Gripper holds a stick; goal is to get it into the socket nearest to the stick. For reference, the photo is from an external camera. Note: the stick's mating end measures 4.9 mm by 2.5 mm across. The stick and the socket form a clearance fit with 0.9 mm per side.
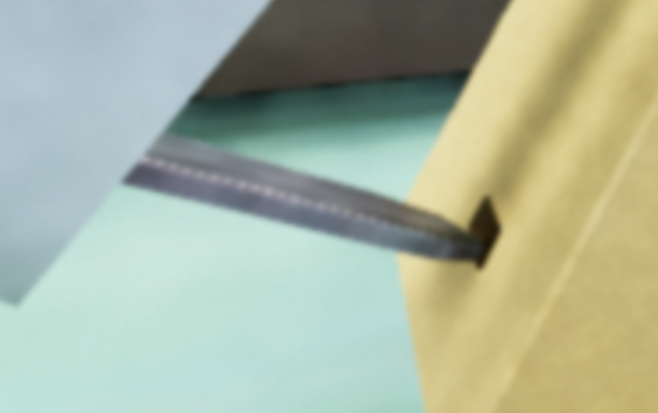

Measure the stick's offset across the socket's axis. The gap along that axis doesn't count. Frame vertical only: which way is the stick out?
Toward the bottom
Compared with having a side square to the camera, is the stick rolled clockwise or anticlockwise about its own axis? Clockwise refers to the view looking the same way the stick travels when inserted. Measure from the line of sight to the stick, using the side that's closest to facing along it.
clockwise
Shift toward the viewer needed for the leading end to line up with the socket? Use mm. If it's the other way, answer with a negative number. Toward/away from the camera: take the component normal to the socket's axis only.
-0.3
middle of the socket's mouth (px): [483, 231]
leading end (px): [478, 249]
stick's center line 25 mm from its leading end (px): [182, 170]
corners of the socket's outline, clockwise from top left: [486, 191], [502, 231], [479, 275], [465, 231]
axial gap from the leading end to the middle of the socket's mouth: 0.0 mm
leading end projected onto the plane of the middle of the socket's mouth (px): [479, 249]
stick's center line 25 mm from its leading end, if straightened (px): [184, 166]
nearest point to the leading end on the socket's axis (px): [482, 231]
